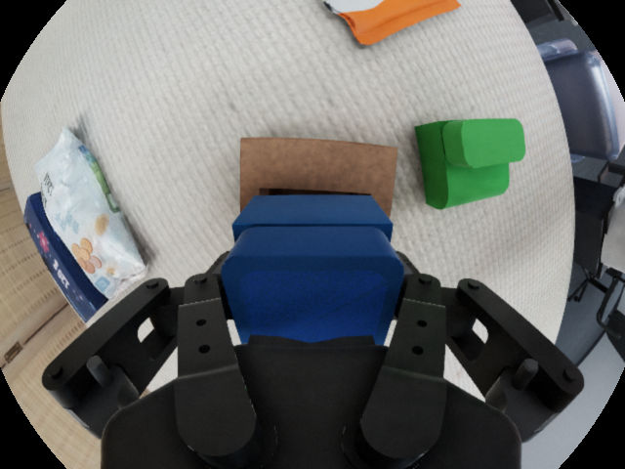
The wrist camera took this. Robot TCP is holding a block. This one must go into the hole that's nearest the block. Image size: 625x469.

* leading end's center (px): [312, 247]
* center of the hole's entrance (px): [312, 243]
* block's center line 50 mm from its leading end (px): [312, 309]
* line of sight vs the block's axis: 30°
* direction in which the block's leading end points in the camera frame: [0.00, -0.44, 0.90]
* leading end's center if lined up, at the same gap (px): [312, 248]
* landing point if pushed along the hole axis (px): [312, 243]

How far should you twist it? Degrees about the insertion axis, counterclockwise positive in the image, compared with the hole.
-3

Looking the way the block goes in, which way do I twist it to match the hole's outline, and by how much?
Clockwise, 3°

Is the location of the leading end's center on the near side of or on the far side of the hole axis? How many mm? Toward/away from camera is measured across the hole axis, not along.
0 mm

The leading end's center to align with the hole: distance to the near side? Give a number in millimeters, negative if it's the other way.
0

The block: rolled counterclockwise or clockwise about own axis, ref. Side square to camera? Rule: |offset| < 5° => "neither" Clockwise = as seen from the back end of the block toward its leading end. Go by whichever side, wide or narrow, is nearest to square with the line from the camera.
neither

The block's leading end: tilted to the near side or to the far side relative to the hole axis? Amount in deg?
near side, 7°

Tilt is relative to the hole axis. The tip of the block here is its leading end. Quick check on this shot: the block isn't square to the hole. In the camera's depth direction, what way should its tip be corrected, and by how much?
Away from the camera, 7°
